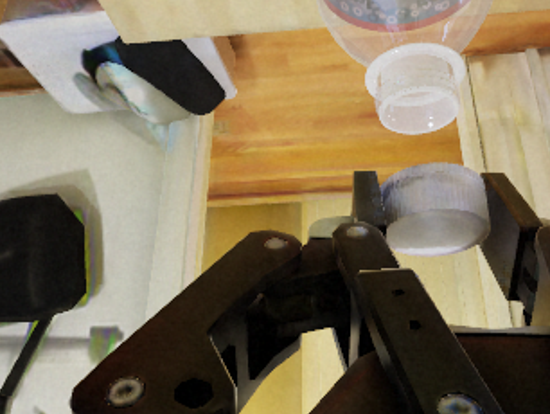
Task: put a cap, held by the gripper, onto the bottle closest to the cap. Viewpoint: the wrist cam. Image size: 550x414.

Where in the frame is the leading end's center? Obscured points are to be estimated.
(430, 190)
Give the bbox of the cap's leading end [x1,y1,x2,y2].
[378, 161, 483, 215]
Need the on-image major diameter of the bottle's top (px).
81 px
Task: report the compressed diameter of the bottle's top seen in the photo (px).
44 px
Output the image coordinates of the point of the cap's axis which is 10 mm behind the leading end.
(434, 220)
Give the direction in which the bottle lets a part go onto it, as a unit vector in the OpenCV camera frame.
[-0.01, -0.89, 0.46]
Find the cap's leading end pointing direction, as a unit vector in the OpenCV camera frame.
[0.01, -0.84, 0.54]
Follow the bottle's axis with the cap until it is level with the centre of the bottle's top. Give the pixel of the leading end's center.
(421, 114)
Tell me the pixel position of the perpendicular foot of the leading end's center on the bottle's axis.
(427, 190)
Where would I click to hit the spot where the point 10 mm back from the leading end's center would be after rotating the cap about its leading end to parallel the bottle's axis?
(434, 222)
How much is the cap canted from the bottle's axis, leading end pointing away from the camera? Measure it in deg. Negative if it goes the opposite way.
5
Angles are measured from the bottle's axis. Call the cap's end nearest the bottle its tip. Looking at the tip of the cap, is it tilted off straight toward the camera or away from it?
Away
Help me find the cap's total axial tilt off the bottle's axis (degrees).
5°
